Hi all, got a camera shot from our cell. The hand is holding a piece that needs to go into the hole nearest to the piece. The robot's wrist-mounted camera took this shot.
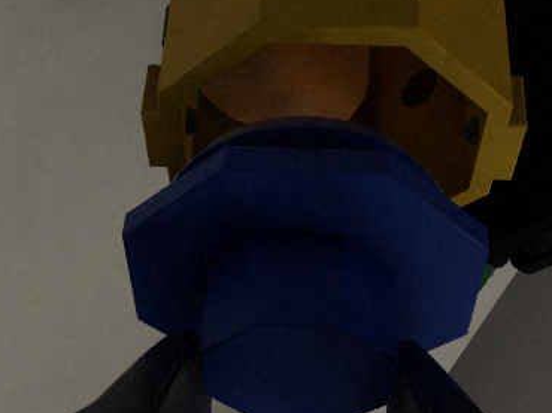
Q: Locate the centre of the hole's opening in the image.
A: x=329, y=147
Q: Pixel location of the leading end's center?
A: x=305, y=201
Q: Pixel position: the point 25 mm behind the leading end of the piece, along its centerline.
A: x=298, y=352
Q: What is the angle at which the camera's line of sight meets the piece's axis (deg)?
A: 49.8°
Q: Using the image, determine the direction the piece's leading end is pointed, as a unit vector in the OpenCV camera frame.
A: [0.08, -0.79, 0.60]
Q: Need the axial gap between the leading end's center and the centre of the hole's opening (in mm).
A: 4 mm
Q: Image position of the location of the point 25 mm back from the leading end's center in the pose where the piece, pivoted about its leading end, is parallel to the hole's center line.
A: x=298, y=360
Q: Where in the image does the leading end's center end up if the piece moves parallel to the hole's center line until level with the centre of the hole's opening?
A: x=306, y=179
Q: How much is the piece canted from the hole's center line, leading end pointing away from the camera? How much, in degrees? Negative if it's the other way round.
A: 4.4
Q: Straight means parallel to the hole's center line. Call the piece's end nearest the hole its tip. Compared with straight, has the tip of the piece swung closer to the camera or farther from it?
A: farther
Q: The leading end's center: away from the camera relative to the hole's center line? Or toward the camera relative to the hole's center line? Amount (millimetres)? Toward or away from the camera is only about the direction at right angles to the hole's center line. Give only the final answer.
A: Away, 8 mm
